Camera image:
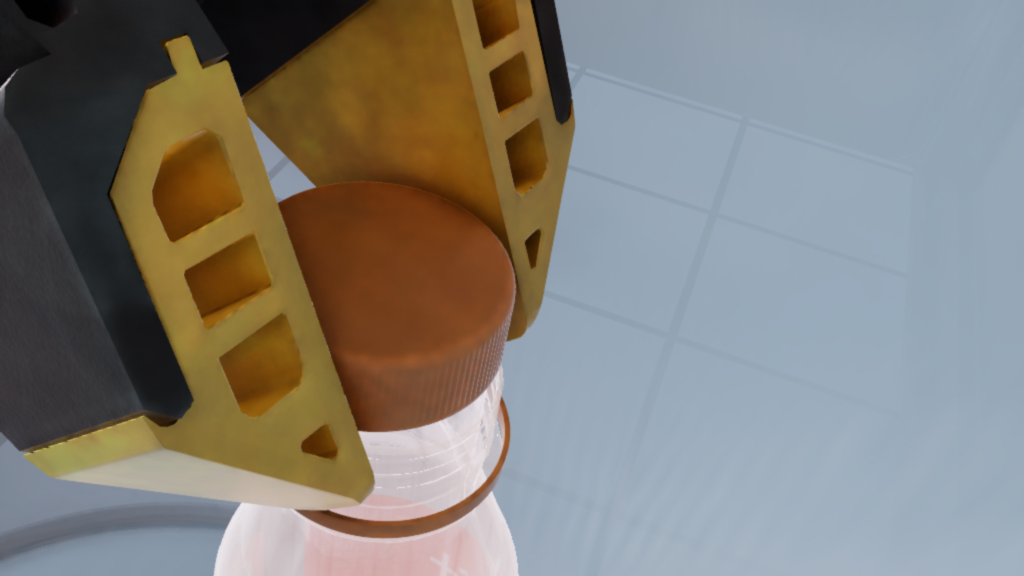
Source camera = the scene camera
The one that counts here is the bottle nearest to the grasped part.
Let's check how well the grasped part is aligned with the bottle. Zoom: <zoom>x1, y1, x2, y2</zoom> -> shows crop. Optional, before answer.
<zoom>50, 66, 560, 576</zoom>
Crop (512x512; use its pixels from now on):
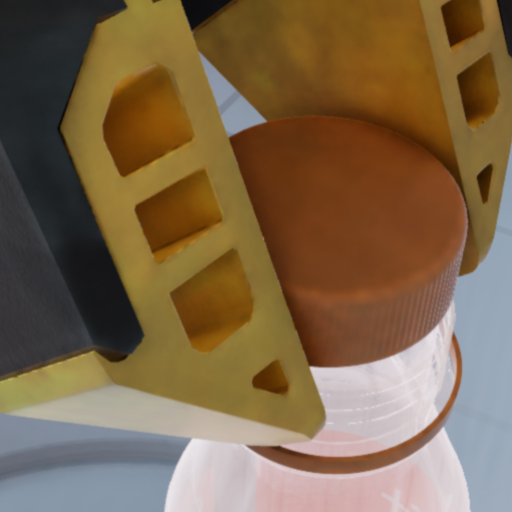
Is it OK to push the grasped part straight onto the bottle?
Not yet. Shift the grasped part 3 mm right and 4 mm toward the camera. Then push it straight on.
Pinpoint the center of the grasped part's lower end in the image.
[323, 263]
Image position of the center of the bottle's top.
[341, 300]
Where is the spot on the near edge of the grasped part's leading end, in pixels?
[313, 368]
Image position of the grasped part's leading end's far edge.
[332, 177]
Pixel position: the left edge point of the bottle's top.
[222, 291]
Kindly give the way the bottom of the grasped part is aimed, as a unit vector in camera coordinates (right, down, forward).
[-0.17, 0.73, 0.66]
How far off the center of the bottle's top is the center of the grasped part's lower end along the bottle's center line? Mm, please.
3 mm
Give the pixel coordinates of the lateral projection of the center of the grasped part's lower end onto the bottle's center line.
[343, 284]
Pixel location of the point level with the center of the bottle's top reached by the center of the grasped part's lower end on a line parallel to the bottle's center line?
[322, 279]
